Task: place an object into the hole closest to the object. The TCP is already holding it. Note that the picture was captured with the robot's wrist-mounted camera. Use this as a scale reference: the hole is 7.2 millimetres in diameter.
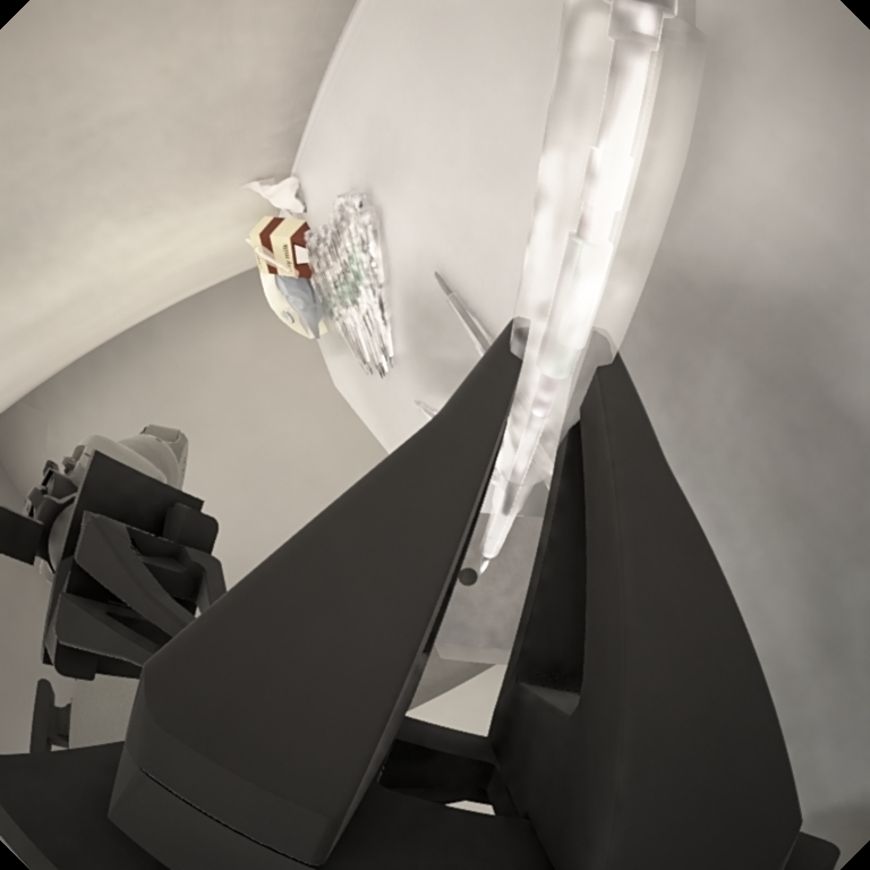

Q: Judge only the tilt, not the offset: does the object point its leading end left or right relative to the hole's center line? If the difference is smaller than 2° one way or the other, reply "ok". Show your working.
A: Leading end at [481, 569]
50 mm back along its center line: [511, 489]
If it were straight, that would be at [491, 501]
The difference has a component of 19.4 px right
At about 4.33 px/mm, that's 19.4 / 4.33 = 4.5 mm
Its tail end leans asin(4.5 / 50) = 5° that way, so its leading end points left
=> left
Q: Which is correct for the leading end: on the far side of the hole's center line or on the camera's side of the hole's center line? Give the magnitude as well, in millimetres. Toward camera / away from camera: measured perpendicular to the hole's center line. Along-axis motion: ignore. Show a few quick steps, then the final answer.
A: Leading end at [481, 569], hole at [468, 576]
Gap along the axis ≈ 15.2 mm
Pushed straight in, it lands at [479, 581]
Its miss has a component of 3.6 px towards the camera
Scale that way ≈ 2.55 px/mm
Offset = 3.6 / 2.55 = 1.4 mm
=> camera's side, 1.4 mm
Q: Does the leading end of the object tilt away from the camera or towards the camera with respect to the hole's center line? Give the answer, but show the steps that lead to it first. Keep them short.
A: If it were straight, the object would be seen about 18° from end-on
It's seen about 23° from end-on
Its tail end leans 23 - 18 = 5° away from the camera, so its leading end points towards the camera
=> towards
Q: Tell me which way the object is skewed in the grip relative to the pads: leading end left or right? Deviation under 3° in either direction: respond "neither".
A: neither
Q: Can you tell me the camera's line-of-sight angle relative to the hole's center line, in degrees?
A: 17°
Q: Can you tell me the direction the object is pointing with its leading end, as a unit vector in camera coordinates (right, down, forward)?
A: [-0.05, 0.64, 0.76]
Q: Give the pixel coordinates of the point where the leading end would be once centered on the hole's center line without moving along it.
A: [468, 563]
